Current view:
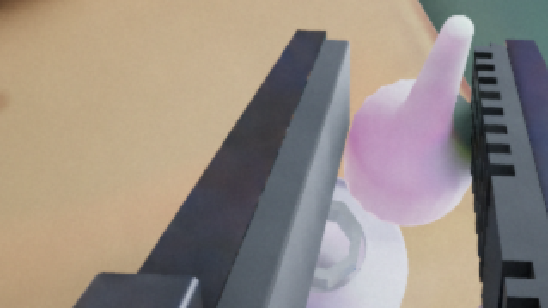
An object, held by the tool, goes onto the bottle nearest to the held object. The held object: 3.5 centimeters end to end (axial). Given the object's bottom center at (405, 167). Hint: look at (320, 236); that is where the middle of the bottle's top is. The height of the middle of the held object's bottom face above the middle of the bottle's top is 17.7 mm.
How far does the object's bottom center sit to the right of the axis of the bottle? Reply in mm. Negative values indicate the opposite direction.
9.5
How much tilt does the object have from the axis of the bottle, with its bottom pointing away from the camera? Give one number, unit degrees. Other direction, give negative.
-0.9
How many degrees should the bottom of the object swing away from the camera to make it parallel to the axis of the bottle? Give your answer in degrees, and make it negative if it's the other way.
0.9
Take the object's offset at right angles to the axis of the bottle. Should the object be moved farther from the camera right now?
No
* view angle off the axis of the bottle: 16.6 degrees
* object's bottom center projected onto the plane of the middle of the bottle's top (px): (391, 211)
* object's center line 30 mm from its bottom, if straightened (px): (442, 54)
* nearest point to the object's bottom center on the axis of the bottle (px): (323, 196)
